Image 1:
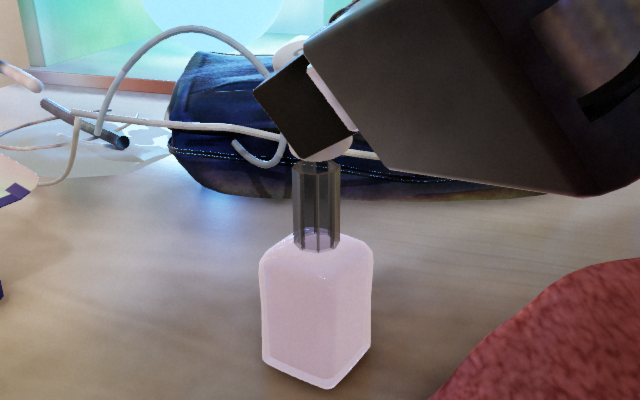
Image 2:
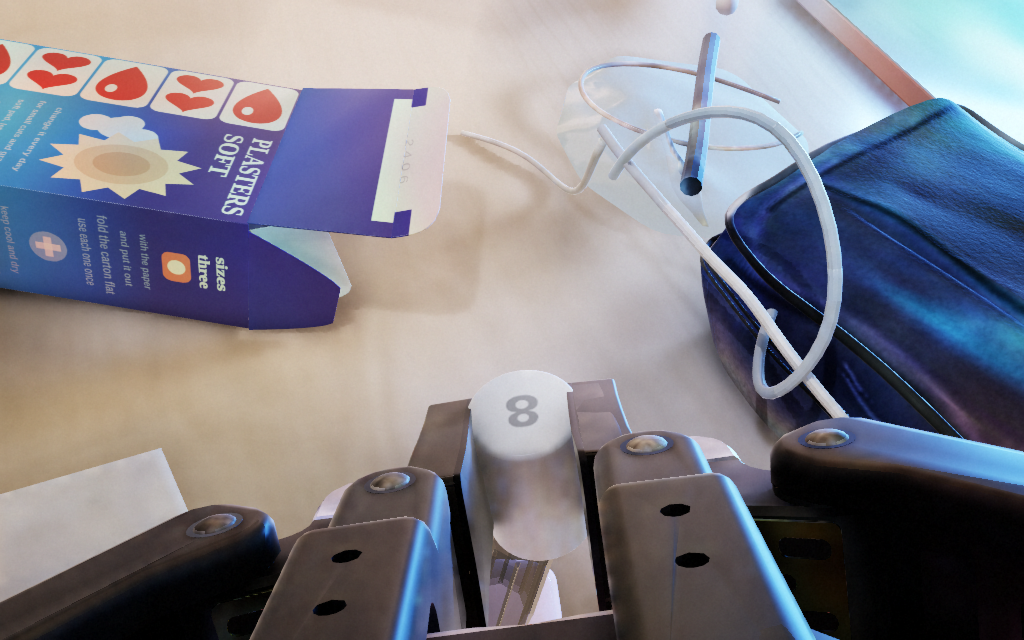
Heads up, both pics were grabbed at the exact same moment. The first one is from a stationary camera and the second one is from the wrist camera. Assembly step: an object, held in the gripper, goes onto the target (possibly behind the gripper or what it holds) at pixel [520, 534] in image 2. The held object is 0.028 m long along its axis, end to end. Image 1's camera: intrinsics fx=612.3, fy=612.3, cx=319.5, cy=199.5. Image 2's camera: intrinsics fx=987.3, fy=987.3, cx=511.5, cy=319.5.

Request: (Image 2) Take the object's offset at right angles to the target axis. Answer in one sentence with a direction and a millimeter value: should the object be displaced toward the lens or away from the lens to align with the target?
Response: It should be displaced 0.9 mm toward the lens.
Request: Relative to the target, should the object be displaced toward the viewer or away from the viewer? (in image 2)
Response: Toward the viewer
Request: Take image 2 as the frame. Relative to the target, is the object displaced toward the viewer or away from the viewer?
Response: Away from the viewer
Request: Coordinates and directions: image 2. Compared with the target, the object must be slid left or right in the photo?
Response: Left
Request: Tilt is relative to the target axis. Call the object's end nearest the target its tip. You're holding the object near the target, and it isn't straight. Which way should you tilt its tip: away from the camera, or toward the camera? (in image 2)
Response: toward
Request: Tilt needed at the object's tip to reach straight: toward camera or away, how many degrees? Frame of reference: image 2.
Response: Toward, 7°
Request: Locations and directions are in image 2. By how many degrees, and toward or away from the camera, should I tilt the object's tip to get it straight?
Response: 7 degrees, toward the camera.
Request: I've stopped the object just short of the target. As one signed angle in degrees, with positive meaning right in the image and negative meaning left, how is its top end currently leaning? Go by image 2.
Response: -16°
